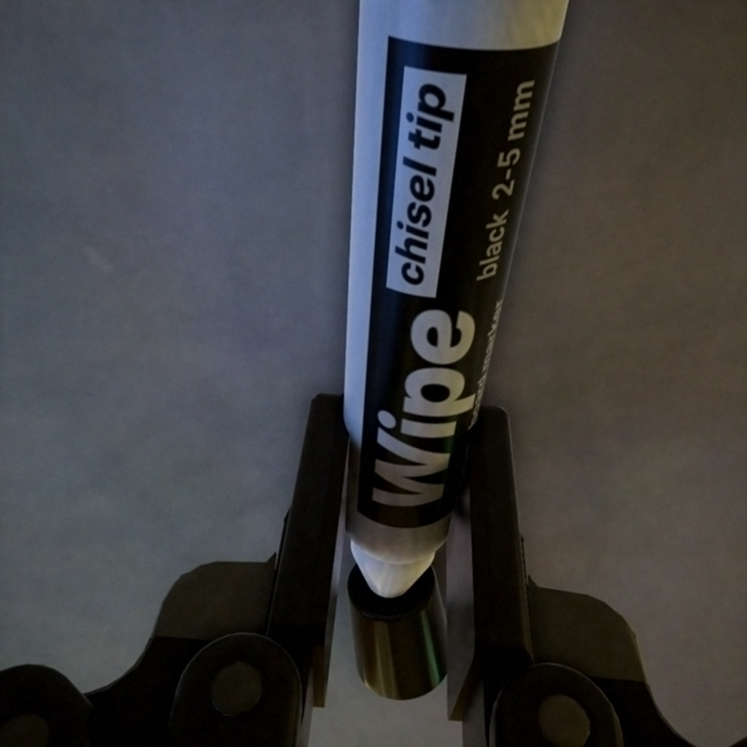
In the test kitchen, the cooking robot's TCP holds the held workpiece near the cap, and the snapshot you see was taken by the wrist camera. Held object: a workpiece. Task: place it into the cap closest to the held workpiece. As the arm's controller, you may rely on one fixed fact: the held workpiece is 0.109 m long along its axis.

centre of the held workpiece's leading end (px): x=388, y=577
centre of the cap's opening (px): x=390, y=580
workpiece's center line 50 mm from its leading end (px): x=416, y=359
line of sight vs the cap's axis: 39 deg
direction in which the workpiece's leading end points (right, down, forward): [-0.06, 0.77, 0.63]
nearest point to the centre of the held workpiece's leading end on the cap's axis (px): x=389, y=574
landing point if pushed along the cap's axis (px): x=389, y=584
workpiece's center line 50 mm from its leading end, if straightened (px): x=347, y=339

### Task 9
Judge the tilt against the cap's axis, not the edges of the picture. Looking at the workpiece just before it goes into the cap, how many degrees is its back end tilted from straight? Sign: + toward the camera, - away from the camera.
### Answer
+7°

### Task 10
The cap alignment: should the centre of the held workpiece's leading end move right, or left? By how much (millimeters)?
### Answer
0 mm

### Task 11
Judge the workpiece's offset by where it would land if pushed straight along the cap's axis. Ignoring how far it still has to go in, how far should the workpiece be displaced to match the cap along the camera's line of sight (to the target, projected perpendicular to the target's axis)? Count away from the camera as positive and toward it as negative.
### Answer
+1 mm

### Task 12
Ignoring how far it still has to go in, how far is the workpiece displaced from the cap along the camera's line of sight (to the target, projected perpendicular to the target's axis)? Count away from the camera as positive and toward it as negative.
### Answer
-1 mm

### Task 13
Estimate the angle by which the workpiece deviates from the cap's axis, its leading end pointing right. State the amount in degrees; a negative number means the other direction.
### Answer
-10
